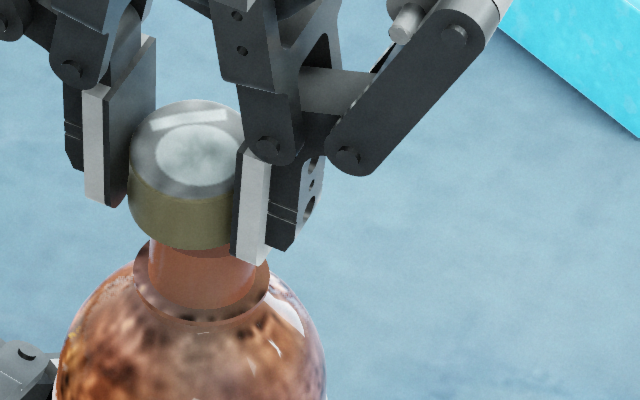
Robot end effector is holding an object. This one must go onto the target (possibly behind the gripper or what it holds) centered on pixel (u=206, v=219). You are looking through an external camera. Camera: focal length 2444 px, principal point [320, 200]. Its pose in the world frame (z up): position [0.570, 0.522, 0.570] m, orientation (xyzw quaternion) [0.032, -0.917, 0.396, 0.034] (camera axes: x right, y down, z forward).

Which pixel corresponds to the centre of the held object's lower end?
[195, 196]
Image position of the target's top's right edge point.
[261, 224]
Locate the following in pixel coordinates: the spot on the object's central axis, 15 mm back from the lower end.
[194, 155]
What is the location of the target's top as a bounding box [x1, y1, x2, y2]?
[151, 182, 260, 258]
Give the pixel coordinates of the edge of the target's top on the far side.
[208, 182]
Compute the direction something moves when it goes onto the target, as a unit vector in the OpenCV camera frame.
[-0.09, 0.72, 0.68]
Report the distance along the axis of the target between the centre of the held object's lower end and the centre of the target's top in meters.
0.0059 m
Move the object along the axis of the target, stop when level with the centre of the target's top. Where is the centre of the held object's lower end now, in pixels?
[194, 215]
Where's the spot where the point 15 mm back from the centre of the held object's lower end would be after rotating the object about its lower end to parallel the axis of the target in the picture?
[199, 147]
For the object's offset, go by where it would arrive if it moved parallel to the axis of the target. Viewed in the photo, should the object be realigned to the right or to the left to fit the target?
Right
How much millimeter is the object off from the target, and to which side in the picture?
2.8 mm to the left
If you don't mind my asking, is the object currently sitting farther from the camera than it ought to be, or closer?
farther
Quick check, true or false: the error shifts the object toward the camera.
False
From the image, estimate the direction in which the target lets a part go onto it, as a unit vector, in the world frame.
[0.00, 0.00, -1.00]
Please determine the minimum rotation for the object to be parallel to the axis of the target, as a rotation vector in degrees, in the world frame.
[9, -3, 0]
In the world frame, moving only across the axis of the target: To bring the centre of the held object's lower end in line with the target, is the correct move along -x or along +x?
-x
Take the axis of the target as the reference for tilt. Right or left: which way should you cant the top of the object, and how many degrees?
Right, 3 degrees
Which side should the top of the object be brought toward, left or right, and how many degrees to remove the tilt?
Right, 3°
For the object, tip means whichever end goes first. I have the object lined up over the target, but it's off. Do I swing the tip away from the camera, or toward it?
Toward the camera.
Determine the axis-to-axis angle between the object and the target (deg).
10 degrees
